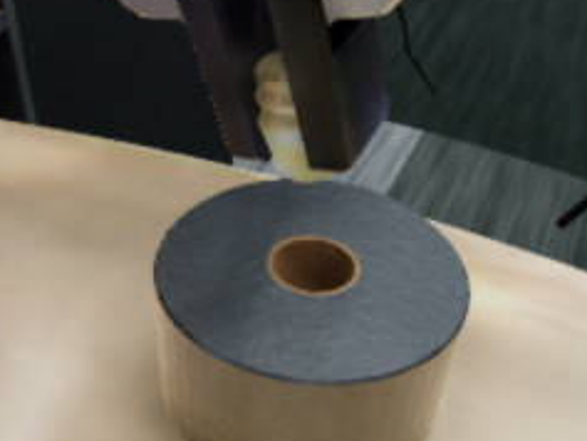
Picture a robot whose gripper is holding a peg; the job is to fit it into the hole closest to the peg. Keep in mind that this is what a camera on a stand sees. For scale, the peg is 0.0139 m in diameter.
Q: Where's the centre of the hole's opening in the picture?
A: (313, 264)
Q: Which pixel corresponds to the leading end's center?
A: (314, 156)
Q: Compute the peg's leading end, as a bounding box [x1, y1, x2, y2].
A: [277, 129, 353, 184]
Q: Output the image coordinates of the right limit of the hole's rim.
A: (355, 269)
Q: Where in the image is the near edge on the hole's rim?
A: (311, 291)
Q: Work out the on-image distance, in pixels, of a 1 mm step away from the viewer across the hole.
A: 3.5
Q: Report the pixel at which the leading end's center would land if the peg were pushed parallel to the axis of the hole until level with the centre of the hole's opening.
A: (308, 233)
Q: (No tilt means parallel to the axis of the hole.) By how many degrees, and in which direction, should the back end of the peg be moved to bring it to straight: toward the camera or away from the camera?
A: 13°, away from the camera
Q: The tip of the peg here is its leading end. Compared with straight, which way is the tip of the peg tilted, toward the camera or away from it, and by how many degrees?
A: Away from the camera, 13°
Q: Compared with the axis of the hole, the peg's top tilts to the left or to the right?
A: Left
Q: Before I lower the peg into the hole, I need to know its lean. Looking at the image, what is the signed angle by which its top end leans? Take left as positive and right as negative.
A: 18°
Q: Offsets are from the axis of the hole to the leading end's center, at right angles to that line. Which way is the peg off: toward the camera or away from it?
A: Away from the camera, 9 mm.
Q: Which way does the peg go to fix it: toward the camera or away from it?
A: Toward the camera, 9 mm.
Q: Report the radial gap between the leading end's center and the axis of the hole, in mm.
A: 9
